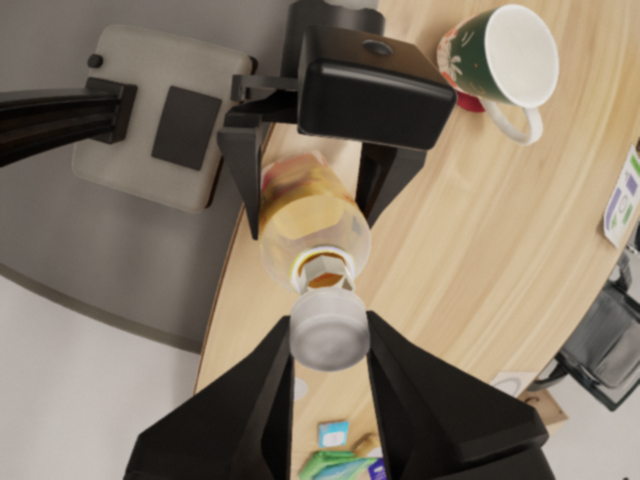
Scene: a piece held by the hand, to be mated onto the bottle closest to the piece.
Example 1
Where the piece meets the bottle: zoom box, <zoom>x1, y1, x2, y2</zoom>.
<zoom>260, 220, 390, 350</zoom>
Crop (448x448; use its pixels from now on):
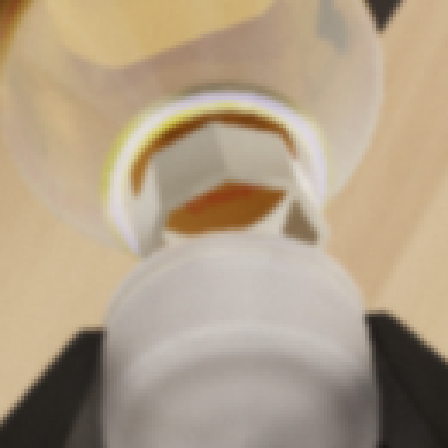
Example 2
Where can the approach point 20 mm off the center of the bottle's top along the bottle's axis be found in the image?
(265, 354)
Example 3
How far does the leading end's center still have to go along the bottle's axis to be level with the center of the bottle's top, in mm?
16.7 mm
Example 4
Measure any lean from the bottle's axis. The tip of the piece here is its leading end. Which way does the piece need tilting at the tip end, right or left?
Left
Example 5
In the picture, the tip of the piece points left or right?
right
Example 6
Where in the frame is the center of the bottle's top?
(236, 251)
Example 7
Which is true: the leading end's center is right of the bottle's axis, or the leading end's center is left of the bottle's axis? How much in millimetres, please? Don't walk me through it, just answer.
2.8 mm left
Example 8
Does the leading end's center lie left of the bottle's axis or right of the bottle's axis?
left
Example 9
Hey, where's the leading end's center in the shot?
(235, 339)
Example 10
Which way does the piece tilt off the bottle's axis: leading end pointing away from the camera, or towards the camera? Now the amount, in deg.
2° away
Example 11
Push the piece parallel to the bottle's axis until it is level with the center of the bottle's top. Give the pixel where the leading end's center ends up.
(214, 254)
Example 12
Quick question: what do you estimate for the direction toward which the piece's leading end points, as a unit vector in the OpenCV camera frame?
[-0.02, -0.42, 0.91]
